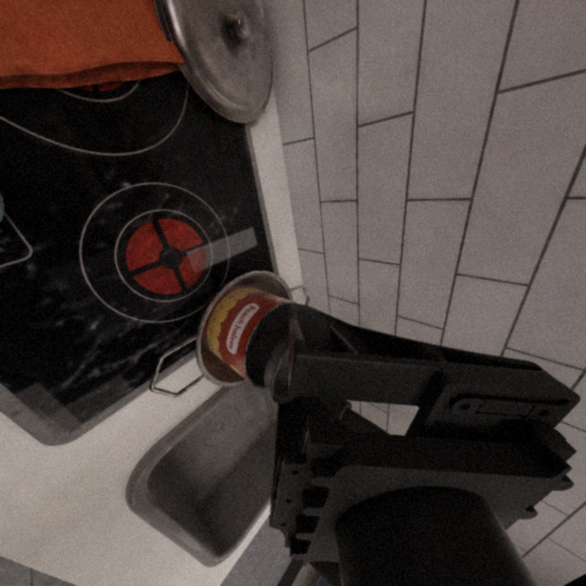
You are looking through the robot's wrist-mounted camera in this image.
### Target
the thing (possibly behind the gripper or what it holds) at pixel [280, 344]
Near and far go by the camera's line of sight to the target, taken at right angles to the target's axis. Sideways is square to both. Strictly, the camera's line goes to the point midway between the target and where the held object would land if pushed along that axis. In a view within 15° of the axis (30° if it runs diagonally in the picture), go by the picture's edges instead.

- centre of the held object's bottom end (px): (295, 354)
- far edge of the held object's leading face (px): (310, 361)
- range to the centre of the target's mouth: 17.2 cm
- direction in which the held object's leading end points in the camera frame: [-0.74, -0.37, 0.56]
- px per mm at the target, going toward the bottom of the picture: 1.4
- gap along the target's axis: 10.5 mm
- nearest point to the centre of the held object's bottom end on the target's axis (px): (290, 350)
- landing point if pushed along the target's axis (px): (284, 348)

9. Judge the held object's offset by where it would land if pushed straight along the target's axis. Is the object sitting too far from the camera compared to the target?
Yes

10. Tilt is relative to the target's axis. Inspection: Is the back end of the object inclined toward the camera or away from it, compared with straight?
The back end is inclined 7° away from the camera.

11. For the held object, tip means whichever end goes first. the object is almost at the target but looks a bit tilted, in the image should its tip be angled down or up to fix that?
its tip should be angled down.
